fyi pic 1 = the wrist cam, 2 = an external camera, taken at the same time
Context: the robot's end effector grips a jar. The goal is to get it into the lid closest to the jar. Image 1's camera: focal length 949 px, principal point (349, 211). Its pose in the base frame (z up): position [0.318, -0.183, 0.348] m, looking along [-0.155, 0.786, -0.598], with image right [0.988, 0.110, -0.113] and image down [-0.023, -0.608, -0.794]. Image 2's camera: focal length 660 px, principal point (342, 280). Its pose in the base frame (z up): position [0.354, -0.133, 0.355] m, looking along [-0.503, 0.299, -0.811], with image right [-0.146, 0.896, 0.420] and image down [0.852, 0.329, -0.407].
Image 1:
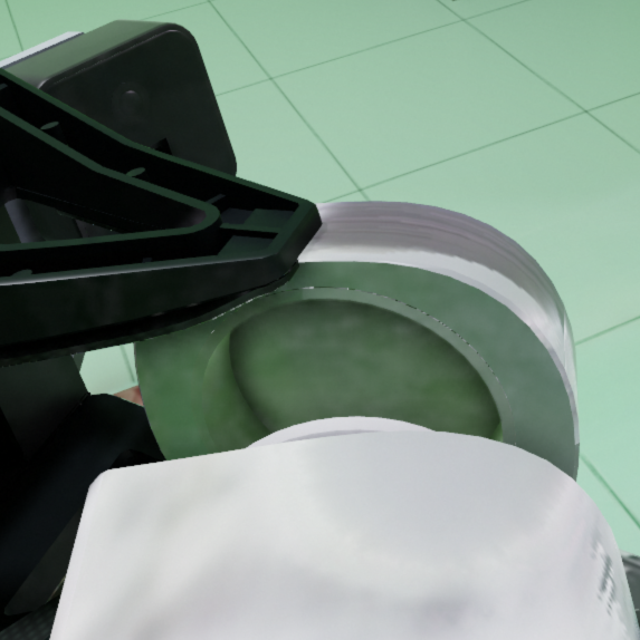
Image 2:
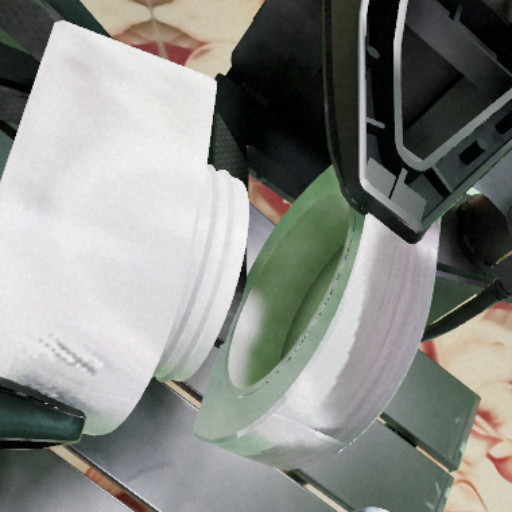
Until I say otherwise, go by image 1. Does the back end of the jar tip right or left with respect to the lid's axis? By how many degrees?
12° right
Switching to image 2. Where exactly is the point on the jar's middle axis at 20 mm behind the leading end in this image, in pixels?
(84, 243)
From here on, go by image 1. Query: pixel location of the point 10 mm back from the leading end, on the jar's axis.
(356, 610)
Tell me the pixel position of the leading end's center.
(356, 534)
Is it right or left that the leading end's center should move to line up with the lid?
left
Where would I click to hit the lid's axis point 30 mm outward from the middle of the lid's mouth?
(280, 637)
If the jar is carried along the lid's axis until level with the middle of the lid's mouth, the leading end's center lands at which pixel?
(377, 457)
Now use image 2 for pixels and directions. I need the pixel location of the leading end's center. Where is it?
(204, 278)
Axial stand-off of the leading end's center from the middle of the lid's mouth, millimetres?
12.6 mm
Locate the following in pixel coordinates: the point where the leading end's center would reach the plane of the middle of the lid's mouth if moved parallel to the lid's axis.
(266, 311)
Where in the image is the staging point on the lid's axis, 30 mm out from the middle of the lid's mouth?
(125, 200)
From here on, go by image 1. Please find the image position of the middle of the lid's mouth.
(347, 427)
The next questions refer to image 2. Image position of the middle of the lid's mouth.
(283, 286)
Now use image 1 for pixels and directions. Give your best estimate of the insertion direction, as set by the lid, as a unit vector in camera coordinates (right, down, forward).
[0.21, -0.48, 0.85]
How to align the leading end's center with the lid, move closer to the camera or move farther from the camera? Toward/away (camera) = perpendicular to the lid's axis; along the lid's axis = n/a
closer
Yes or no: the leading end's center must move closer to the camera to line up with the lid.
yes
